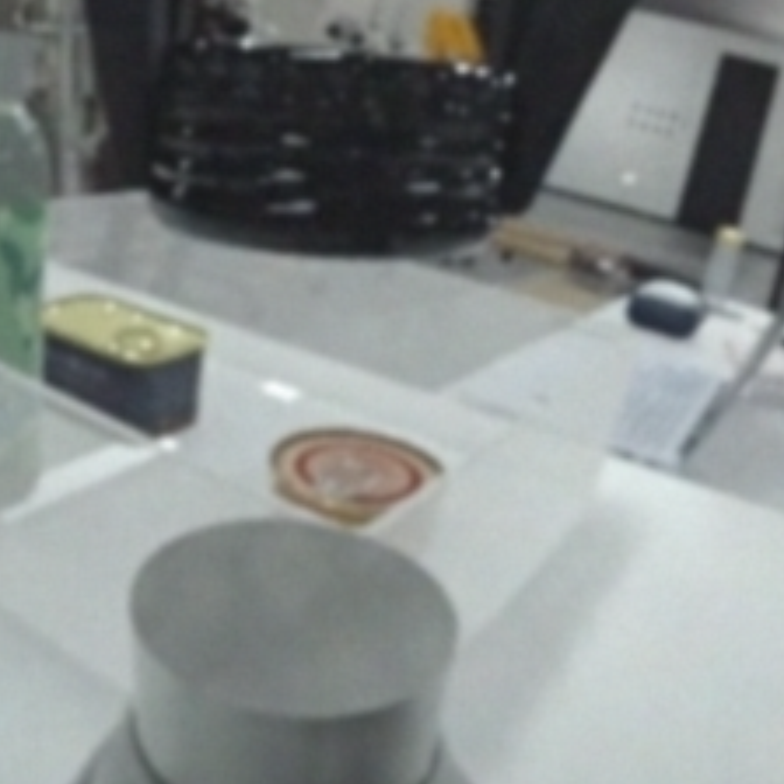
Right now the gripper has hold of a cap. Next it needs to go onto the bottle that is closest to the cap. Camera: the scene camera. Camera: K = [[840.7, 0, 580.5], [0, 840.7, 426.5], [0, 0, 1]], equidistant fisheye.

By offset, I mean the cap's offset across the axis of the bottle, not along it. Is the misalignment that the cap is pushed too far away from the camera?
Yes

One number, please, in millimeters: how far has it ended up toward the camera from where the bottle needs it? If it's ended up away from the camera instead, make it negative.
-21 mm

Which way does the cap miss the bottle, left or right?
left

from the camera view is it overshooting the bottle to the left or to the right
to the left

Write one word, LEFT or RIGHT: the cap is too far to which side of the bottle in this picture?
LEFT

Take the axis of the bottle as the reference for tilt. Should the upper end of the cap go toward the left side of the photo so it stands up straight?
No
